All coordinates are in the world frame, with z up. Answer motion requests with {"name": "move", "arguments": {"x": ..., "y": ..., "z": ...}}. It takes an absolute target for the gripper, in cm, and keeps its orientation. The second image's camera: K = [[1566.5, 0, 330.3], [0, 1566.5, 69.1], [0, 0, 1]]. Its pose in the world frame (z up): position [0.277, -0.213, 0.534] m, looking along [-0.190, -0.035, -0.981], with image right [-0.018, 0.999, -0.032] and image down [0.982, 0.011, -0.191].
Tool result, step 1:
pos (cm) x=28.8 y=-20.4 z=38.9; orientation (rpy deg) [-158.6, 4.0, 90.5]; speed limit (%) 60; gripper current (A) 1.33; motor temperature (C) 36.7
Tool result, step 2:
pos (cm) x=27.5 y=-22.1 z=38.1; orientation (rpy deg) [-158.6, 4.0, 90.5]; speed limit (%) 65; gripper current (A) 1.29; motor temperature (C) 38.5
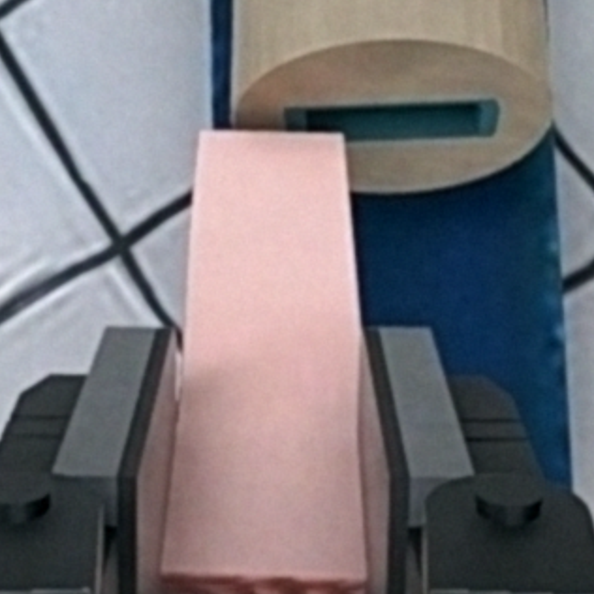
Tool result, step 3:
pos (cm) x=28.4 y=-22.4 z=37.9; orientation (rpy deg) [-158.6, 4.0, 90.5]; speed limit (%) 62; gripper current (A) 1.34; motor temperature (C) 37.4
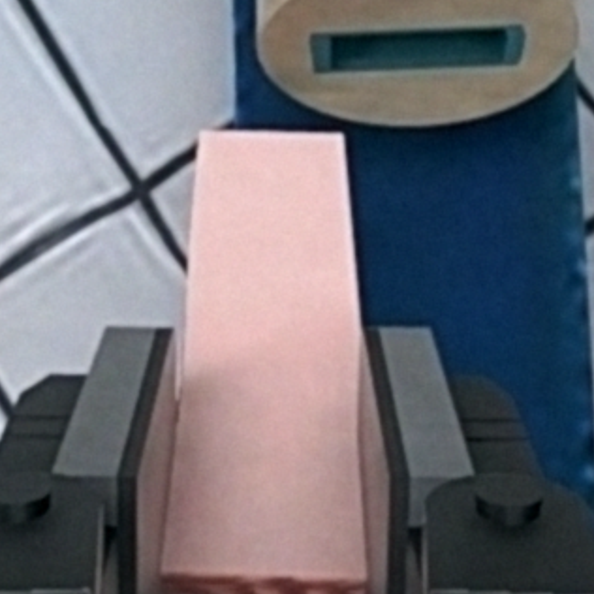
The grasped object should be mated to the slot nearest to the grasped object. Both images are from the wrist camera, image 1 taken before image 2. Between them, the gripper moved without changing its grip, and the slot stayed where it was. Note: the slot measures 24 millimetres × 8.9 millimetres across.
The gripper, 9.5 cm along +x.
{"name": "move", "arguments": {"x": 37.9, "y": -22.4, "z": 37.9}}
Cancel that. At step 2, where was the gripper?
x=27.5 y=-22.1 z=38.1
